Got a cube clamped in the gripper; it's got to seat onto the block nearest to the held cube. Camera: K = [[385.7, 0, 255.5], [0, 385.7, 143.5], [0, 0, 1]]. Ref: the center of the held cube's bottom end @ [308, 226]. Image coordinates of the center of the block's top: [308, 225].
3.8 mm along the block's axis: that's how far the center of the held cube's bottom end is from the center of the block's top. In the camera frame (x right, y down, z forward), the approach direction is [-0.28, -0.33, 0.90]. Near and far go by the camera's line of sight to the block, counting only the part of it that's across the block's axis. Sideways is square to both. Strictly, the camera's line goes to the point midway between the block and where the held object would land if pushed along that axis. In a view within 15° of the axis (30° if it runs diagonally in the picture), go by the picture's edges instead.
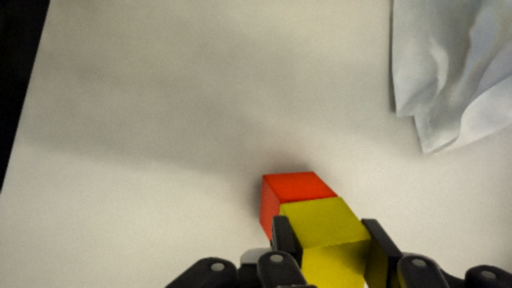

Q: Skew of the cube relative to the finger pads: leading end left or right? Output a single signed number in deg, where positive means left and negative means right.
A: 14
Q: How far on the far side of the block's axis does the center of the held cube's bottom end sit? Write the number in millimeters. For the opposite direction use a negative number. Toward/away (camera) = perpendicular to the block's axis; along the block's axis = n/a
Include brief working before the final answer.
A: Leading end at [308, 226], block at [308, 225]
Gap along the axis ≈ 3.8 mm
Pushed straight on, it lands at [305, 222]
Its miss has a component of 4.6 px toward the camera
Scale that way ≈ 1.67 px/mm
Offset = 4.6 / 1.67 = 2.8 mm
Answer: -2.8
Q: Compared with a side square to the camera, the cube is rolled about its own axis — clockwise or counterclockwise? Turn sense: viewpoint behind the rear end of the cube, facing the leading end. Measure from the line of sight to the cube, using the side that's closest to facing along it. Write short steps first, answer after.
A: Across its leading end, its midline runs from [278, 230] to [337, 222]
Square to the camera, that would run from [280, 242] to [335, 211]
So it's rolled about 28° clockwise
Answer: Clockwise
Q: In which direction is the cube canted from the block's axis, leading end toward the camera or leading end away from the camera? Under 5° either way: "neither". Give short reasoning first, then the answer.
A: Leading end at [308, 226]
20 mm back along its center line: [325, 256]
If it were straight, that would be at [327, 251]
The difference has a component of 2.1 px away from the camera
At about 1.79 px/mm, that's 2.1 / 1.79 = 1.2 mm
Its rear end leans asin(1.2 / 20) = 3° that way, so its leading end points toward the camera
Answer: neither
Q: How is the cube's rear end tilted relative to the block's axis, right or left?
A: Left
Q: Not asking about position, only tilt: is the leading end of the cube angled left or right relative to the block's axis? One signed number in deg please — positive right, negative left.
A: 6
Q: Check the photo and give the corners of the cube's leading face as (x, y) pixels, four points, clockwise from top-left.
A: [279, 203], [341, 195], [333, 247], [276, 256]
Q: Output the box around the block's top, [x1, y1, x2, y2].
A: [276, 195, 340, 256]
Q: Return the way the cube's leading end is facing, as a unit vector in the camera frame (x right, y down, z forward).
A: [-0.24, -0.43, 0.87]
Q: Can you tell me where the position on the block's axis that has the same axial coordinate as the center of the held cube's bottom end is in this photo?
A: [311, 230]
